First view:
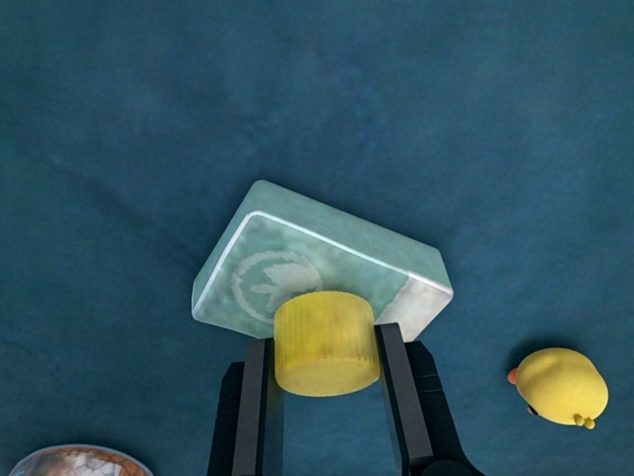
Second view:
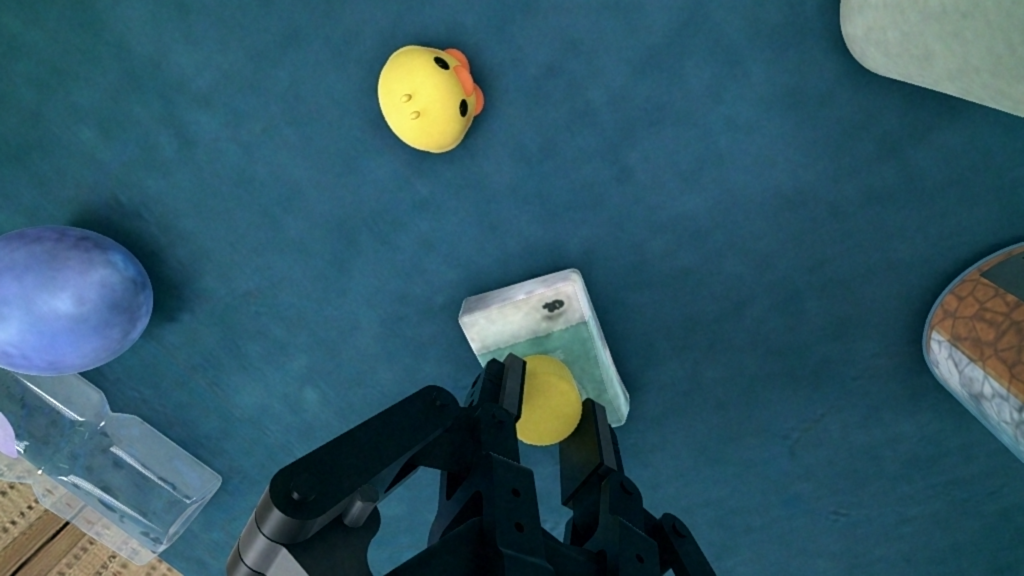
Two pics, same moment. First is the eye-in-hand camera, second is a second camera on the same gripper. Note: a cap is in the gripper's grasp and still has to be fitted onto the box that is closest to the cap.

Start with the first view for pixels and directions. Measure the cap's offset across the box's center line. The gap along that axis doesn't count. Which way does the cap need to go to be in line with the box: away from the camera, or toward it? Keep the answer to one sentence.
It needs to go away from the camera.
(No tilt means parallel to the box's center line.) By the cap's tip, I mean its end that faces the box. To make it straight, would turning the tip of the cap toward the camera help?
No
